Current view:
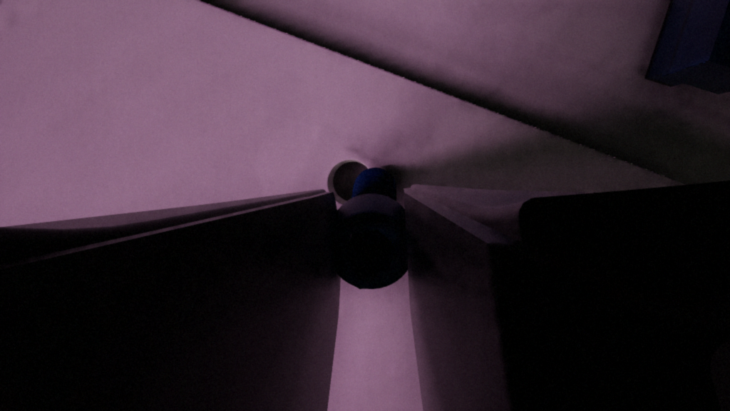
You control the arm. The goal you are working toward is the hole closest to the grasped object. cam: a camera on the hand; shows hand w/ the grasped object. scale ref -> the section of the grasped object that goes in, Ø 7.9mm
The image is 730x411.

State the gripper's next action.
Swing the grasped object's rear end 18 degrees toward the top of the picture, pivoting on its leading end. Move the grasped object 5 mm left and 1 mm toward the top of the picture. Then push it straight in.
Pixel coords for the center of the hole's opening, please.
(350, 182)
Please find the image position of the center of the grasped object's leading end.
(375, 186)
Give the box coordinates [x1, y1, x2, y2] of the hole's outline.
[328, 160, 373, 205]
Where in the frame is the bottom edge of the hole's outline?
(350, 205)
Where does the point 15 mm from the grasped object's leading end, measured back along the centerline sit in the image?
(372, 217)
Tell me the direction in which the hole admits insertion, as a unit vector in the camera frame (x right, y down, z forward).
[0.01, -0.06, 1.00]
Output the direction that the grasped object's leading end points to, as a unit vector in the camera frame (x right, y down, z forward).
[0.04, -0.36, 0.93]
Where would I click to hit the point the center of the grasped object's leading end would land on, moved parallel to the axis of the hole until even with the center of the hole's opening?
(374, 186)
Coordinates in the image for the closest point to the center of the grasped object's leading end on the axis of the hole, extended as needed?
(349, 183)
